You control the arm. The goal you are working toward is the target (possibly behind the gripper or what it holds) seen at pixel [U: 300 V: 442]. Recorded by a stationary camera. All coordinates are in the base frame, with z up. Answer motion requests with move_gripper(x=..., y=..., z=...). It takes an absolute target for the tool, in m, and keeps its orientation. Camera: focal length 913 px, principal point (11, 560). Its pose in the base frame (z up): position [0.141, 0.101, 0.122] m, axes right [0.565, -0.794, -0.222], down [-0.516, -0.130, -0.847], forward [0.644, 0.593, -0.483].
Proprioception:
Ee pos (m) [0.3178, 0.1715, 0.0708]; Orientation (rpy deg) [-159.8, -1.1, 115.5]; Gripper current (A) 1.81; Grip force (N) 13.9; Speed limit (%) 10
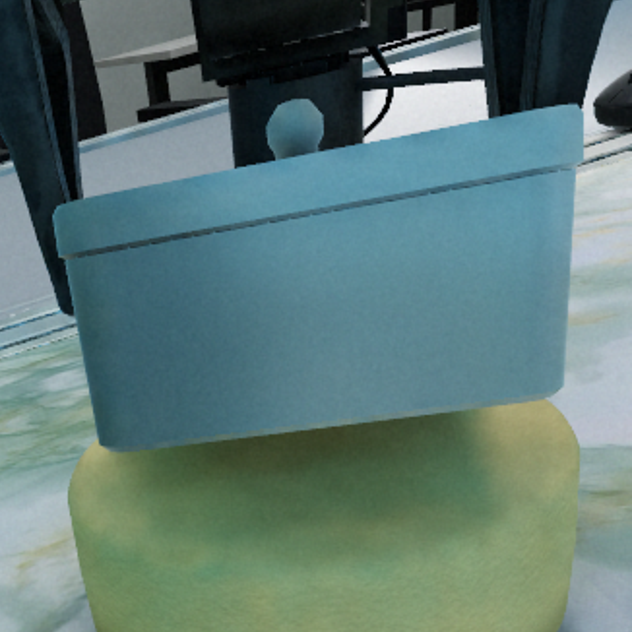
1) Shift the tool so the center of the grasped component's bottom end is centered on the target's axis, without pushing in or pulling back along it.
move_gripper(x=0.3181, y=0.1726, z=0.0708)
